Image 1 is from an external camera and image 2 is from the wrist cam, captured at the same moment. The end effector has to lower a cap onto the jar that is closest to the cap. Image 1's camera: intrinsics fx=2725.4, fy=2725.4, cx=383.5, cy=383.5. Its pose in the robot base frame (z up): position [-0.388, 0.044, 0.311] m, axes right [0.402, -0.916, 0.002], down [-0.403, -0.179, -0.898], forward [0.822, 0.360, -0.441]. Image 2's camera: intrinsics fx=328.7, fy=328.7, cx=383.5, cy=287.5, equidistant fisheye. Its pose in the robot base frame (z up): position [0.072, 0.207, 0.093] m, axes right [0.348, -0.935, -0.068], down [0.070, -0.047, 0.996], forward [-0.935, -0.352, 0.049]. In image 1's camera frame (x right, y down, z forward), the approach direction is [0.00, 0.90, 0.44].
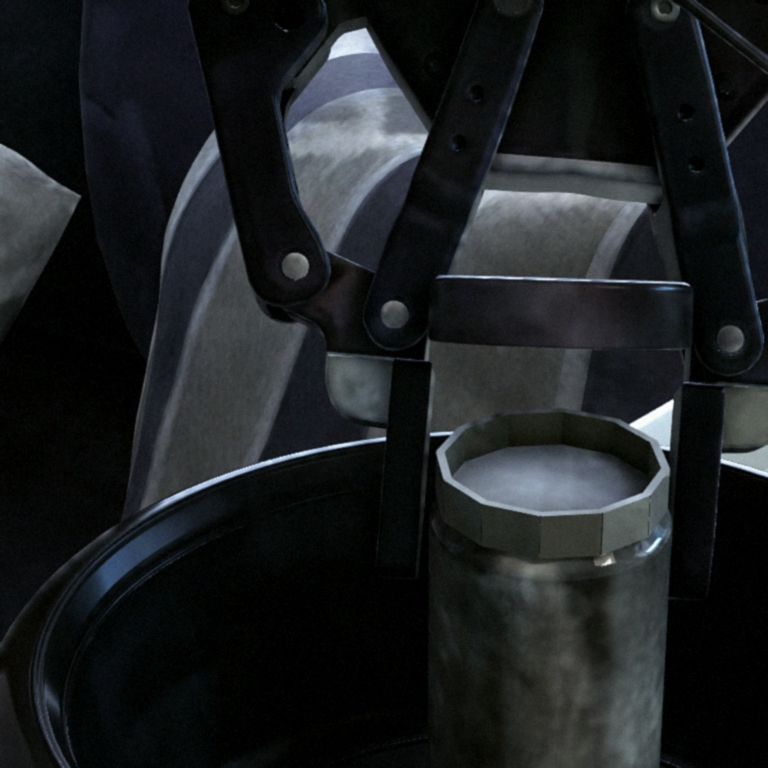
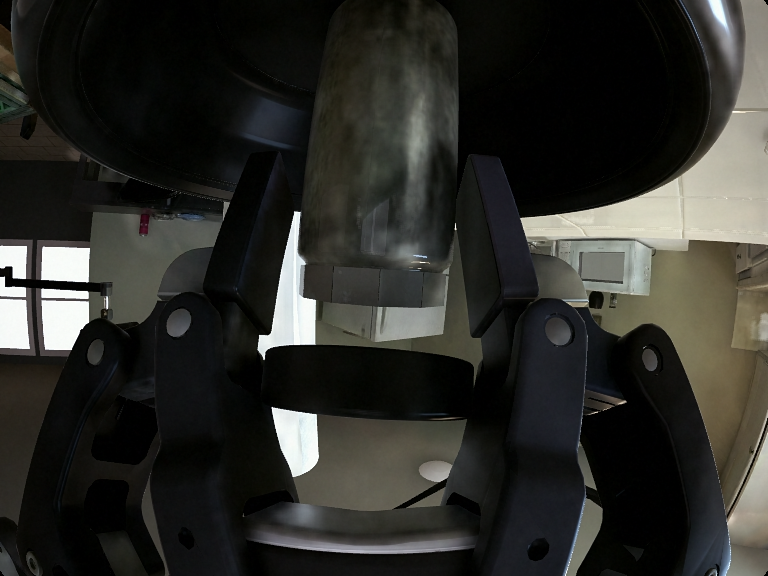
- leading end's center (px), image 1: (559, 344)
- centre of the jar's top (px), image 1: (552, 459)
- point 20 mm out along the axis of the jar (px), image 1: (555, 351)
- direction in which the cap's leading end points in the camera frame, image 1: [-0.03, 1.00, 0.05]
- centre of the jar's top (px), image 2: (372, 298)
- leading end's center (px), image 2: (369, 364)
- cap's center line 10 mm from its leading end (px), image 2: (366, 410)
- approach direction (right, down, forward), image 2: [0.07, -1.00, -0.05]
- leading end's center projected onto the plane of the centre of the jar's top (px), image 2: (373, 305)
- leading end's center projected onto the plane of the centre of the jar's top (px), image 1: (557, 412)
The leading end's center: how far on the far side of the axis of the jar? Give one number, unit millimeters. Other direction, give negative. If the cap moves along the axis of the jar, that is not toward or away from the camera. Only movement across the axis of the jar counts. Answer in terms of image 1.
17.8
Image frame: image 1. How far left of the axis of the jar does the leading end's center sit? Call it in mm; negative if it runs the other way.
-0.6
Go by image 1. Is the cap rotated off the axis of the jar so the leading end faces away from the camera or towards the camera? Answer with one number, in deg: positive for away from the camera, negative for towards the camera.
-23.5
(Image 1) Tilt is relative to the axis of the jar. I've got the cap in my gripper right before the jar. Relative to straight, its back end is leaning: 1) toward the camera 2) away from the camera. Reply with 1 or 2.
2
